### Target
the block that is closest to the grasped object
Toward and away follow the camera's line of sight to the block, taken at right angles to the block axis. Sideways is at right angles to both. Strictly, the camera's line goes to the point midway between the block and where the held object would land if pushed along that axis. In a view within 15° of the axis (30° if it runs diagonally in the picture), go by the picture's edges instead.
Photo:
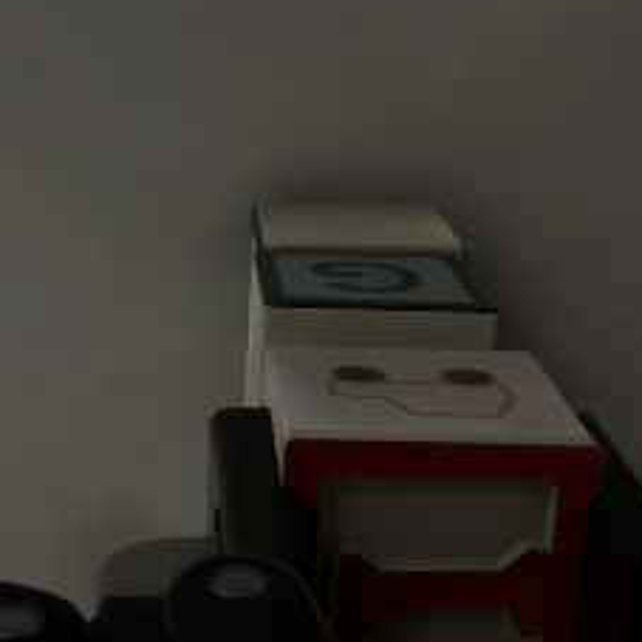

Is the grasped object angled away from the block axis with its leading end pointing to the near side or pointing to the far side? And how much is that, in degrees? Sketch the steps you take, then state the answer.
Leading end at (389, 470)
20 mm back along its center line: (415, 543)
If it were straight, that would be at (415, 541)
The difference has a component of 1.9 px to the far side
At about 8.89 px/mm, that's 1.9 / 8.89 = 0.2 mm
Its rear end leans asin(0.2 / 20) = 1° that way, so its leading end points to the near side
Final answer: near side, 1°
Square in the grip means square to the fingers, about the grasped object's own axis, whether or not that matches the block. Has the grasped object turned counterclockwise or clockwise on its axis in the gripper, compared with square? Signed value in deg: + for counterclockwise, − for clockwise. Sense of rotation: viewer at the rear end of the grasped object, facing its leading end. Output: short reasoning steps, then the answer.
Across its leading end, its midline runs from (259, 466) to (519, 473)
Square in the fingers, that would run from (259, 467) to (519, 473)
So it's rolled about 0°
Final answer: 0
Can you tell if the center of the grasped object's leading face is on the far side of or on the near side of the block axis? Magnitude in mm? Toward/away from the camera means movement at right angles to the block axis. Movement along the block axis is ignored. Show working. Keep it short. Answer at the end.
Leading end at (389, 470), block at (373, 418)
Gap along the axis ≈ 22.1 mm
Pushed straight on, it lands at (366, 407)
Its miss has a component of 12.7 px to the near side
Scale that way ≈ 7.3 px/mm
Offset = 12.7 / 7.3 = 1.7 mm
Final answer: near side, 1.7 mm
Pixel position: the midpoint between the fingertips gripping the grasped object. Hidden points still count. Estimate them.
(390, 489)
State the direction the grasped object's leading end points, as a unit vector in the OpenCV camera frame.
[0.02, -0.32, 0.95]
